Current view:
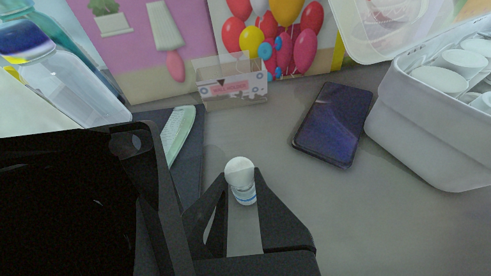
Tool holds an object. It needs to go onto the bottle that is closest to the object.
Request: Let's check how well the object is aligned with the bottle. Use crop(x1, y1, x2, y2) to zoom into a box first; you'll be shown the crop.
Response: crop(200, 130, 300, 230)
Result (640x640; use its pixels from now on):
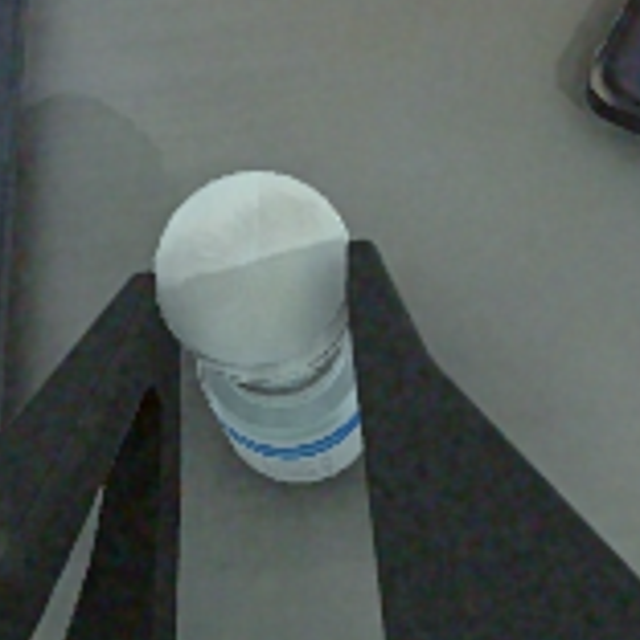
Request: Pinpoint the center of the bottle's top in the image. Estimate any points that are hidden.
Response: [277, 328]
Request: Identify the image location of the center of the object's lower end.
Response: [264, 285]
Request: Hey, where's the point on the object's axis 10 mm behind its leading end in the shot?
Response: [253, 267]
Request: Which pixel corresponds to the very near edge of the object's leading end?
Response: [295, 378]
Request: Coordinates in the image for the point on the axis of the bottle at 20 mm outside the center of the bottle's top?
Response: [261, 277]
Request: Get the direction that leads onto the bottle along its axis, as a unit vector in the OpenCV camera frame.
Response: [0.11, 0.58, 0.81]
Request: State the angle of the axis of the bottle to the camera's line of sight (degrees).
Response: 22°
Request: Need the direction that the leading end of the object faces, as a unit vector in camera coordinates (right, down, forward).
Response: [0.12, 0.44, 0.89]
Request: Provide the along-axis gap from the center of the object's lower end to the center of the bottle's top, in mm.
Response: 16.5 mm
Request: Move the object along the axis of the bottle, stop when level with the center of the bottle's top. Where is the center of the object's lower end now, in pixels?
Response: [277, 327]
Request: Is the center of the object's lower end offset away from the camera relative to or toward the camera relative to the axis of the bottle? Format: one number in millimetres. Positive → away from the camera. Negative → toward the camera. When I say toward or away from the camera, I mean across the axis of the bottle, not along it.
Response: +0.2
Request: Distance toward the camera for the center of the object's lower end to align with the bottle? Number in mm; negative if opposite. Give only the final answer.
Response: +0.2
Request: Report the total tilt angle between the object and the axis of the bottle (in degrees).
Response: 9°
